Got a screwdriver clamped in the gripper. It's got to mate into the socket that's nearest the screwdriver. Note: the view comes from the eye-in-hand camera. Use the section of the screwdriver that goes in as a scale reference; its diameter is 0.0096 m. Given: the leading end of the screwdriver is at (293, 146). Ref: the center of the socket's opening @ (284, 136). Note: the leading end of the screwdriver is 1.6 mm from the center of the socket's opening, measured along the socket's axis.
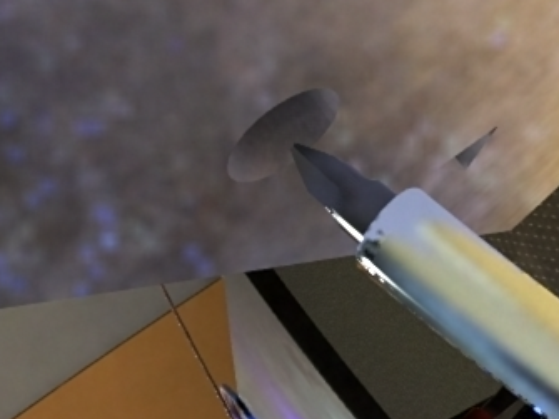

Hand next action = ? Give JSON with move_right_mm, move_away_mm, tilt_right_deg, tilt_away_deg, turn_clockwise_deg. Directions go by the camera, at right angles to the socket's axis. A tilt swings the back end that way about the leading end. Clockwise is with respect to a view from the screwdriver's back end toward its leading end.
{"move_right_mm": -0.2, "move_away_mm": 0.3, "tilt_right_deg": -12, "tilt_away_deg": 2, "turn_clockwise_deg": 0}
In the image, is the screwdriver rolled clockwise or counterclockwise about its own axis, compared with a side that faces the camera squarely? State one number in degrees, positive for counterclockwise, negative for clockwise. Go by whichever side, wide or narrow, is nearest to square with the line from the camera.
8
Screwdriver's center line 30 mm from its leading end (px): (528, 340)
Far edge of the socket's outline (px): (299, 157)
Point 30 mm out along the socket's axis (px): (468, 377)
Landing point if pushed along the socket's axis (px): (285, 134)
